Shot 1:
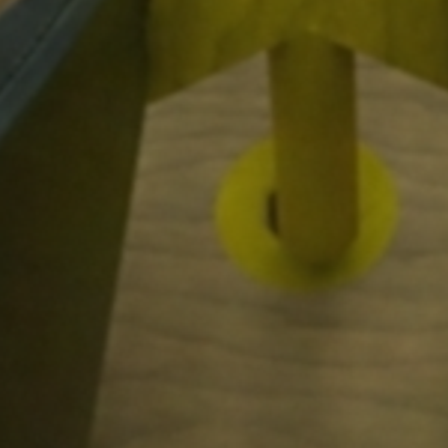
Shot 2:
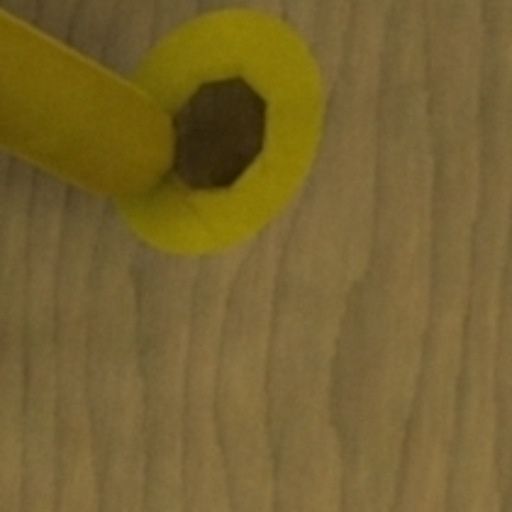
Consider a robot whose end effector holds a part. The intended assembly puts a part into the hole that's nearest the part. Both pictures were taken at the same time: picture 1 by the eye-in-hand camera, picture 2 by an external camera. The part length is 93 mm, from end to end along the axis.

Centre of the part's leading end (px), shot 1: (320, 237)
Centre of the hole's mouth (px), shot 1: (306, 206)
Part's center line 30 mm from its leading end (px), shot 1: (312, 65)
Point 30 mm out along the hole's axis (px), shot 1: (299, 50)
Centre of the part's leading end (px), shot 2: (140, 153)
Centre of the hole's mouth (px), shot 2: (208, 130)
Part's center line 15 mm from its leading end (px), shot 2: (44, 102)
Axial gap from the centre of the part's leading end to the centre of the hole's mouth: 2.2 mm
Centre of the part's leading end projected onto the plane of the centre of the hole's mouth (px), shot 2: (155, 160)
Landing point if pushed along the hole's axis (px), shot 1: (321, 247)

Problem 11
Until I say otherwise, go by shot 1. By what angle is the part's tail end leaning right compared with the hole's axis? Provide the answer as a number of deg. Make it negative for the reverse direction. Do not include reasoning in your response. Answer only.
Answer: 0

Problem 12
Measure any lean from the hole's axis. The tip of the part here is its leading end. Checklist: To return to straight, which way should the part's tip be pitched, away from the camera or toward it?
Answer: The tip should be pitched 3° away from the camera.

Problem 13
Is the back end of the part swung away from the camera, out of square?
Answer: Yes

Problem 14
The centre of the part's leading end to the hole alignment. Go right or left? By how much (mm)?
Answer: Left, 1.6 mm

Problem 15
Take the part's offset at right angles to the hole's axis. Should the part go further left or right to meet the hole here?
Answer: left

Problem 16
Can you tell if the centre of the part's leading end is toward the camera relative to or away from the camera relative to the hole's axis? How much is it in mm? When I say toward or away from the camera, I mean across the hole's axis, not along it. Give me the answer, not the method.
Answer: Toward, 6.1 mm

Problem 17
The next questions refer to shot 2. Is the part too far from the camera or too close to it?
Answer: Too far from the camera, by 4.3 mm.

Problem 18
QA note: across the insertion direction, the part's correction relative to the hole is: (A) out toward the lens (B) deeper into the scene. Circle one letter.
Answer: A

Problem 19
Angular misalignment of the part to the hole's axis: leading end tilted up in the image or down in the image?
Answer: Down

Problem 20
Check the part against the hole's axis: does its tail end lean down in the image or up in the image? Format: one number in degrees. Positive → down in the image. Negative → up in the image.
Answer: -2
